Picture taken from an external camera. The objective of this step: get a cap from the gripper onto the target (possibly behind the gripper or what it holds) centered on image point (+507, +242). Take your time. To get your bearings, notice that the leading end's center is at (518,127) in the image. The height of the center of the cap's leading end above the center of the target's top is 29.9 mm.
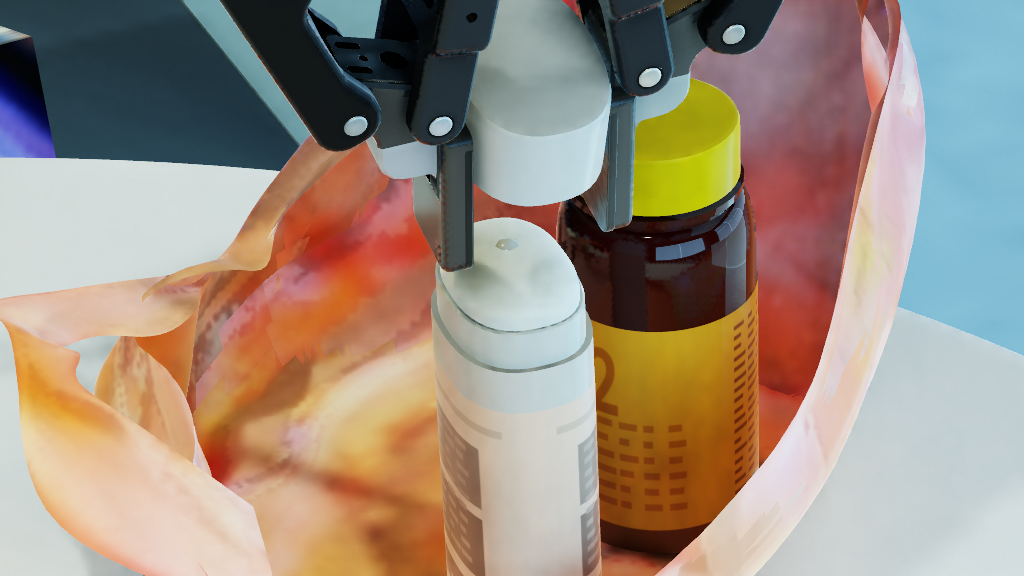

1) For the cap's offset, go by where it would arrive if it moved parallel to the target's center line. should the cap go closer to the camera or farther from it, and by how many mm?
farther from the camera, 3 mm
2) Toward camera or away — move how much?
3 mm away from the camera.
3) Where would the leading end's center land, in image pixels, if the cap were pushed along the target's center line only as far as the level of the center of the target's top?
(523,249)
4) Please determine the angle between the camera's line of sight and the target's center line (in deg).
58.1°
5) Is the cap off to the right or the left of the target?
It's off to the right.
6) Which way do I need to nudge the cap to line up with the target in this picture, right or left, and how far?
Left, 3 mm
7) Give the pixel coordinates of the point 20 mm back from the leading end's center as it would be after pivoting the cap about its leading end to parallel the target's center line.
(515,43)
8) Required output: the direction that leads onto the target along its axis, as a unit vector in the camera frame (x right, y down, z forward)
[0.04, 0.84, 0.54]
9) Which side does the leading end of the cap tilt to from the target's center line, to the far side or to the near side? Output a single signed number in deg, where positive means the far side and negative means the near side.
+17.2
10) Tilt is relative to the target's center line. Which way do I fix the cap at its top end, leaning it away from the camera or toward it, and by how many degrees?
Away from the camera, 17.2°
